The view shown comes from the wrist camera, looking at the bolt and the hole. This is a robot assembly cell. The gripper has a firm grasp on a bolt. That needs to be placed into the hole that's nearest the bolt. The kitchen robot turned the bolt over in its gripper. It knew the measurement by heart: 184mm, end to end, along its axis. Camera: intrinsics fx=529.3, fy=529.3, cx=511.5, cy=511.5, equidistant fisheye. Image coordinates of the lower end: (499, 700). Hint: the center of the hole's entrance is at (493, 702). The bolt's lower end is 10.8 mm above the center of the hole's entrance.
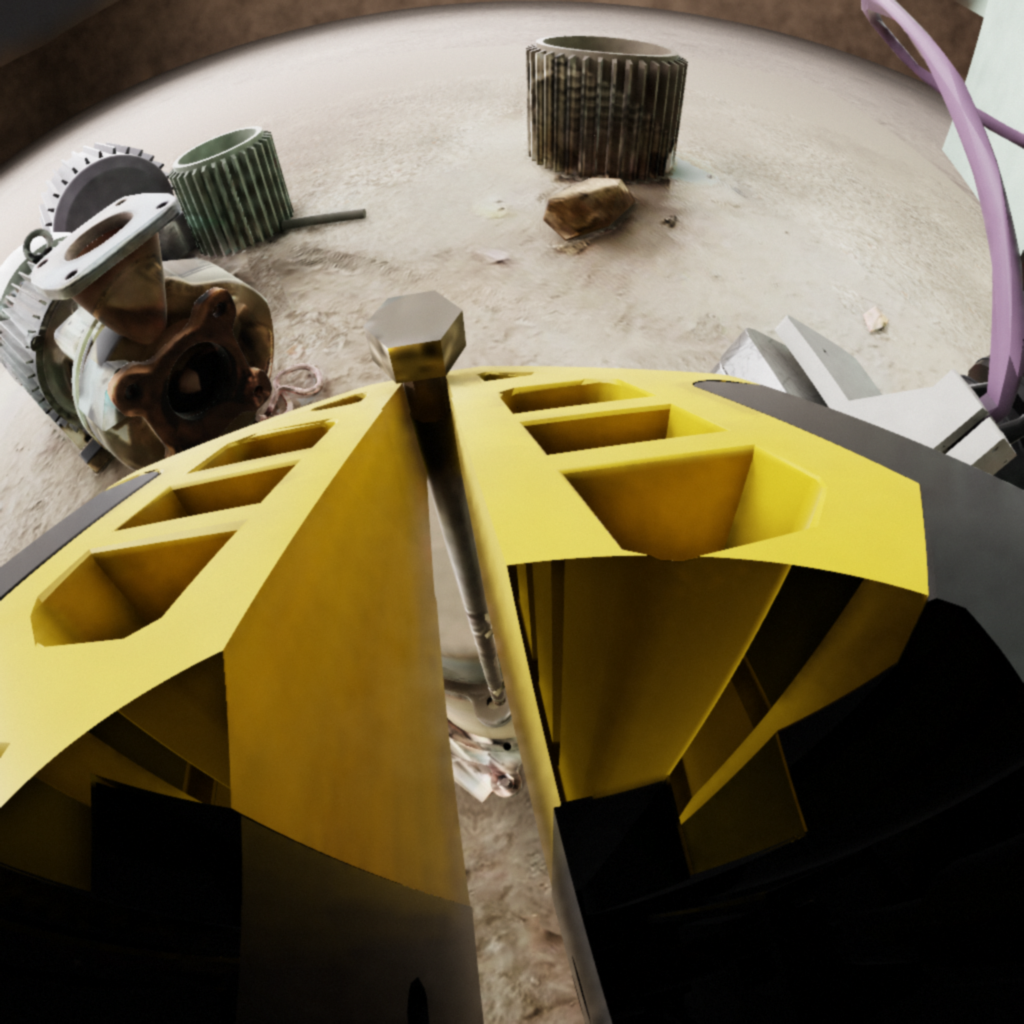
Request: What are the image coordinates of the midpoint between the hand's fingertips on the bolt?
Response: (434, 415)
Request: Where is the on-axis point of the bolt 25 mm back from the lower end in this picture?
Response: (495, 686)
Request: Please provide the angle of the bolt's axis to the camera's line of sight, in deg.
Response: 12
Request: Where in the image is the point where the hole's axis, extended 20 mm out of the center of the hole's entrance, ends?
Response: (490, 693)
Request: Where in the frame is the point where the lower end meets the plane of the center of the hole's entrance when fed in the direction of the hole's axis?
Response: (500, 704)
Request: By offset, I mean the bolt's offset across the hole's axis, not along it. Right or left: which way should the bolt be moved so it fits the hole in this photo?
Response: left
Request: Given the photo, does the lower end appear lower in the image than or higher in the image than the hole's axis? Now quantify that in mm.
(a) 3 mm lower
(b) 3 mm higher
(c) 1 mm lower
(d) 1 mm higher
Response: c
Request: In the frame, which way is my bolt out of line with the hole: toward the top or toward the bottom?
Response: bottom
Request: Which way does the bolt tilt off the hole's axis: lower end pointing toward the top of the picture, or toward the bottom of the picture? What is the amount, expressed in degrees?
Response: 1 deg down
